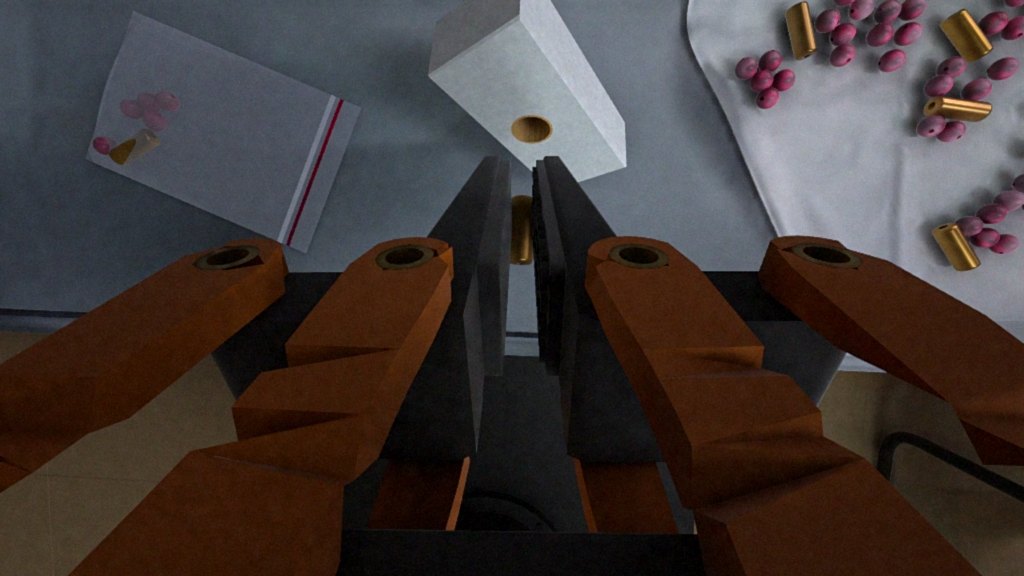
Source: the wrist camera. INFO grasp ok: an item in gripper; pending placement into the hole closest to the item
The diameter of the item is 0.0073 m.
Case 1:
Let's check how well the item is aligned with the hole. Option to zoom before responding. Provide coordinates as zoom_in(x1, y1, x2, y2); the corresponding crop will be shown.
zoom_in(400, 90, 650, 340)
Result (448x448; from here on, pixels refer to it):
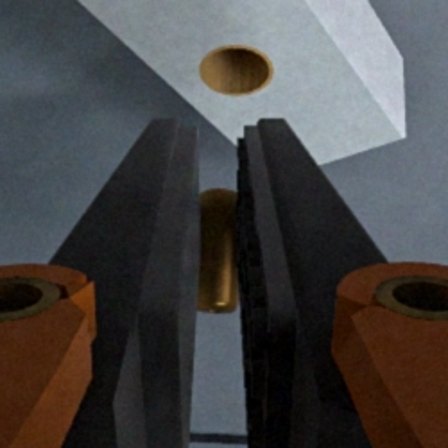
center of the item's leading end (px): (220, 193)
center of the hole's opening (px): (236, 71)
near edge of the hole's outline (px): (237, 47)
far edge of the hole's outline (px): (234, 93)
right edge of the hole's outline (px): (269, 73)
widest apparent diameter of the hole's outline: 66 px
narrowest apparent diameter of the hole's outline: 46 px
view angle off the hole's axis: 50°
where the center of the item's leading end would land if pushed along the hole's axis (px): (226, 83)

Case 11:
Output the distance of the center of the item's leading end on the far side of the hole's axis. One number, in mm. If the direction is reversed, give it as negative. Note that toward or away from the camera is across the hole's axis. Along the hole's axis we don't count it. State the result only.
2.9

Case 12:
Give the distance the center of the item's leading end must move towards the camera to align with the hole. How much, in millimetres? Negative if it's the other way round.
2.9

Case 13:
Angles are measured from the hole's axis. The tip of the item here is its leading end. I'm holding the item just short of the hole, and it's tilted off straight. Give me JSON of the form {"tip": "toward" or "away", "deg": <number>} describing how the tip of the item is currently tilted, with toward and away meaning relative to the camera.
{"tip": "toward", "deg": 14}

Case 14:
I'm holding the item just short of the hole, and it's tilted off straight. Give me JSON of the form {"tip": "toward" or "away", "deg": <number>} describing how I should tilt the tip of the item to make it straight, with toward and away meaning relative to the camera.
{"tip": "away", "deg": 14}
